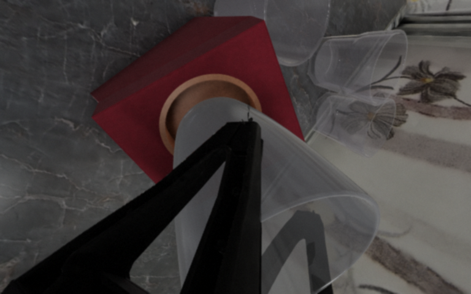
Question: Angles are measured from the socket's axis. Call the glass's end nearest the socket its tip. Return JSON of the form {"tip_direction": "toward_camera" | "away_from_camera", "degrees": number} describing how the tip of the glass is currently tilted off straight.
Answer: {"tip_direction": "toward_camera", "degrees": 4}
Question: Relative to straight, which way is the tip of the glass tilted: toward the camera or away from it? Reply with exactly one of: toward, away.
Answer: toward
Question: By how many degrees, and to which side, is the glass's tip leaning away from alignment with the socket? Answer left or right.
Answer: 4 degrees, left
